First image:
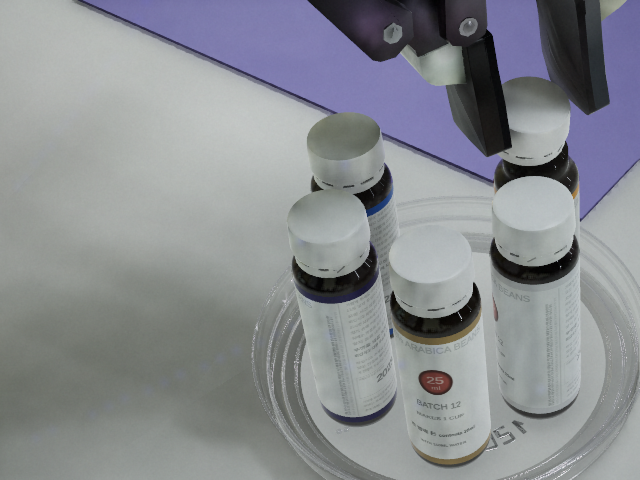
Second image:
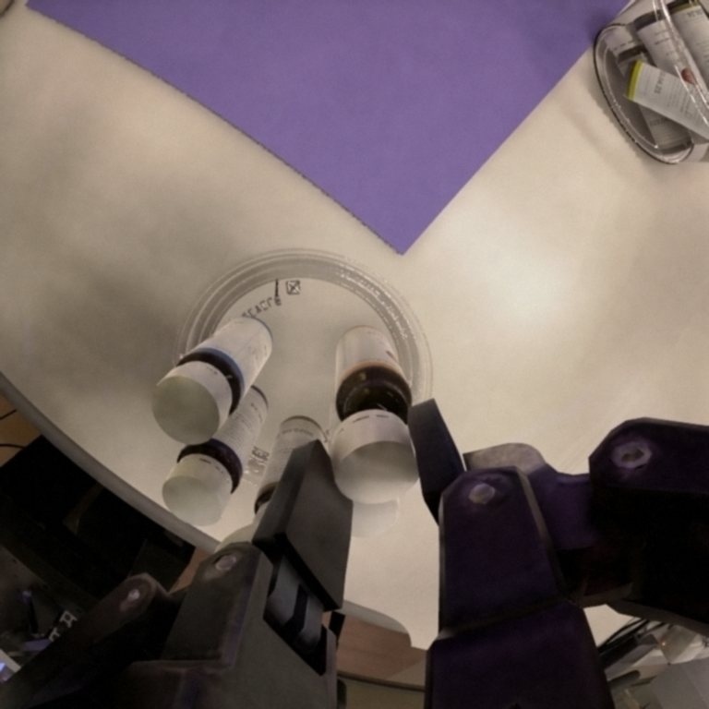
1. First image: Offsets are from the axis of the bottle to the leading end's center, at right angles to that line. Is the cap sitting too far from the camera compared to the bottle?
No

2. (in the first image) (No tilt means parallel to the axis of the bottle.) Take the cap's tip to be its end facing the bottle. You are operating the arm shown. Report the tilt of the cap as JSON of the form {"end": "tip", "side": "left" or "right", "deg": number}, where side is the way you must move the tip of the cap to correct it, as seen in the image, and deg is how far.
{"end": "tip", "side": "right", "deg": 5.7}

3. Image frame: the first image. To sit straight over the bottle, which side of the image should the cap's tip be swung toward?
Right

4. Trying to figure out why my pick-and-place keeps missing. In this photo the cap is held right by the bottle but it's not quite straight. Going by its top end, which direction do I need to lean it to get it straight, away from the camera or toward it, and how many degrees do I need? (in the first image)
Away from the camera, 7.6°

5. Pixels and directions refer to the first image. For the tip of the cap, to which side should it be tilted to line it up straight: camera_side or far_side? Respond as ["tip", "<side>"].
["tip", "camera_side"]

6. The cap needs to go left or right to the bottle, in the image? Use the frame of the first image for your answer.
Right

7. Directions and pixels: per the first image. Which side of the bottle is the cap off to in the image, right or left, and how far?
Left, 2 mm

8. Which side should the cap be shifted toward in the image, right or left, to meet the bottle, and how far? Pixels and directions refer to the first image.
Right, 2 mm
